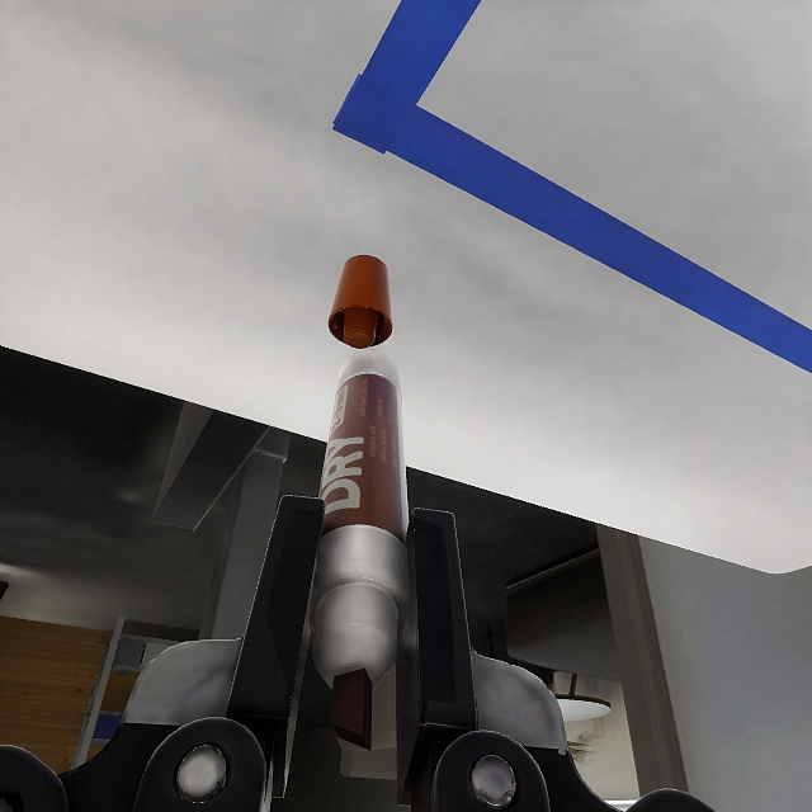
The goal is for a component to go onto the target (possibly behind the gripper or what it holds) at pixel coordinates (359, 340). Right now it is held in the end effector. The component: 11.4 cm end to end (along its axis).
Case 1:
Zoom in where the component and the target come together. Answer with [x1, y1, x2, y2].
[310, 280, 500, 470]
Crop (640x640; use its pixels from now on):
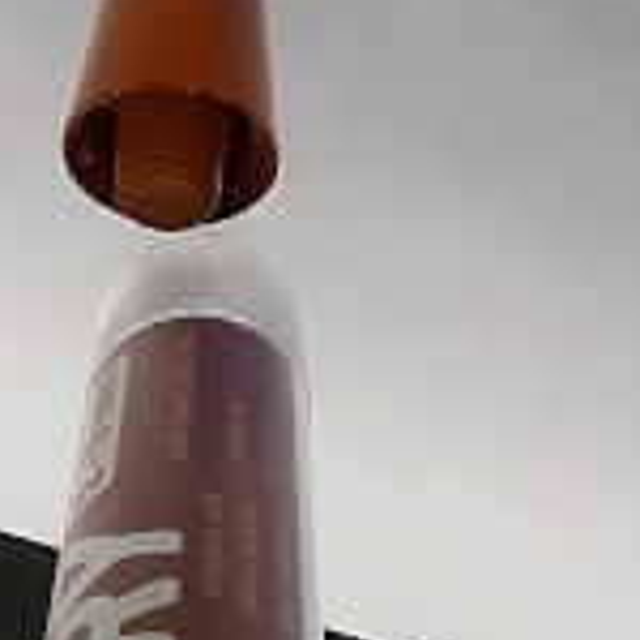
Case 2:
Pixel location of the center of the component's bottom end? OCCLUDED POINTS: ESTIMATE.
[201, 333]
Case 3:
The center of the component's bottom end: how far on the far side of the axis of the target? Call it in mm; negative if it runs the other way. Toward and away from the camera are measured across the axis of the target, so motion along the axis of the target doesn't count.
4.0
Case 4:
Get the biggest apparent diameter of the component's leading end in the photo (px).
208
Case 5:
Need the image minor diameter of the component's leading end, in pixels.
192
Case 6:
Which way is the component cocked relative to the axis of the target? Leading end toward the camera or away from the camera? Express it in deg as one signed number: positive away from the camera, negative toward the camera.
31
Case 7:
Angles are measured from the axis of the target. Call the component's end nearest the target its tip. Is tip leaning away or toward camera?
away
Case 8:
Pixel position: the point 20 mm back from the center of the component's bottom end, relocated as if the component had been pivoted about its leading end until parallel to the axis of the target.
[186, 536]
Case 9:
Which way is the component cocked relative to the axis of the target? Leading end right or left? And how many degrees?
0 degrees
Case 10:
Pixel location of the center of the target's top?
[166, 204]
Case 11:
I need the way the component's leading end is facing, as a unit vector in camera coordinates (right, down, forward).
[-0.03, -0.43, 0.90]
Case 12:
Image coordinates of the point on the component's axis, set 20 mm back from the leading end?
[196, 436]
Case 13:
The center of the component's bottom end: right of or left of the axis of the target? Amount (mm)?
3.9 mm right
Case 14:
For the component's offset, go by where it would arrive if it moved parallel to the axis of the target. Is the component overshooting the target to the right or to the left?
right
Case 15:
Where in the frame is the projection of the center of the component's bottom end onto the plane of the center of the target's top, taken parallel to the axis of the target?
[208, 237]
